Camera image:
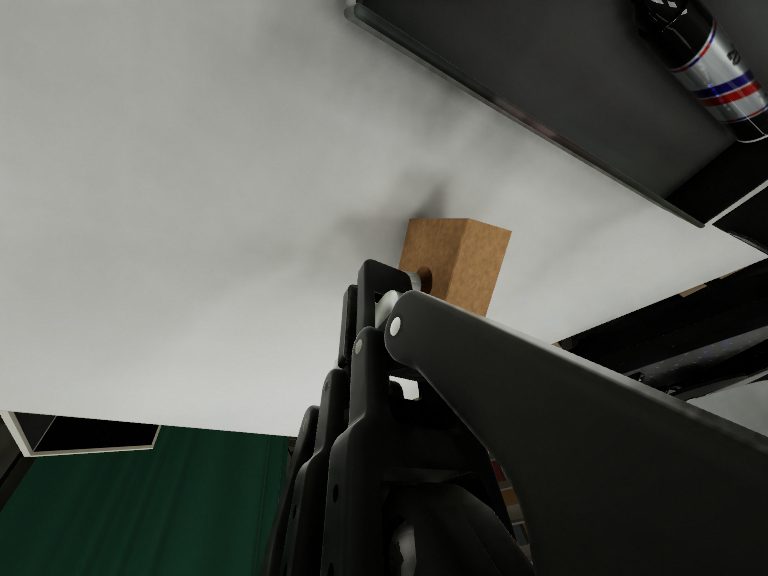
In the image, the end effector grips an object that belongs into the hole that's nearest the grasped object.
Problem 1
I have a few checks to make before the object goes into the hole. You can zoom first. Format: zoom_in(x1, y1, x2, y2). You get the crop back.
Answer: zoom_in(370, 240, 470, 340)
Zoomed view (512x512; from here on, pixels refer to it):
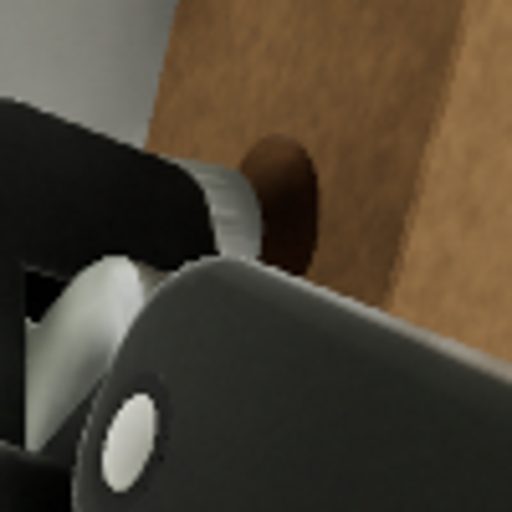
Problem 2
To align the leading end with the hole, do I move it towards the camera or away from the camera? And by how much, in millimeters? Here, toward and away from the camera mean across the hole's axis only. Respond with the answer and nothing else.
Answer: Away, 3 mm
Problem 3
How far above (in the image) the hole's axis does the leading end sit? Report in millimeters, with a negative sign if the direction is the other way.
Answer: -2
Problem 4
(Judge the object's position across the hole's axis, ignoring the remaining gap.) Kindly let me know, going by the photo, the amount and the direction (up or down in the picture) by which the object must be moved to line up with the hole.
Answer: Up, 2 mm
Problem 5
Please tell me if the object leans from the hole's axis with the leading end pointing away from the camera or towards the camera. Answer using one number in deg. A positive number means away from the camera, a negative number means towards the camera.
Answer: 13
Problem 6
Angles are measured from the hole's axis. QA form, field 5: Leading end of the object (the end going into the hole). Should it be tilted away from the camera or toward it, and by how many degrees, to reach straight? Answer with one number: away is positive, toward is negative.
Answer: -13°
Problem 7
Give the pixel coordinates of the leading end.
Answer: (213, 236)
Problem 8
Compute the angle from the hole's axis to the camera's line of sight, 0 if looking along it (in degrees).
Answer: 59 degrees
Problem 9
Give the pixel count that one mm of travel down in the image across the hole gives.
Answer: 9.6
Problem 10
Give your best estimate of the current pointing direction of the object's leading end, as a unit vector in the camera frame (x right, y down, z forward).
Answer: [0.82, 0.09, 0.57]
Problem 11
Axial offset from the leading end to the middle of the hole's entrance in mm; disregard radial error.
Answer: 8 mm
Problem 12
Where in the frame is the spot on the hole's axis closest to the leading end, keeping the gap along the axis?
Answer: (199, 216)
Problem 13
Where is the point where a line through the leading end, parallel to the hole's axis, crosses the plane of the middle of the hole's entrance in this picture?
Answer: (280, 246)
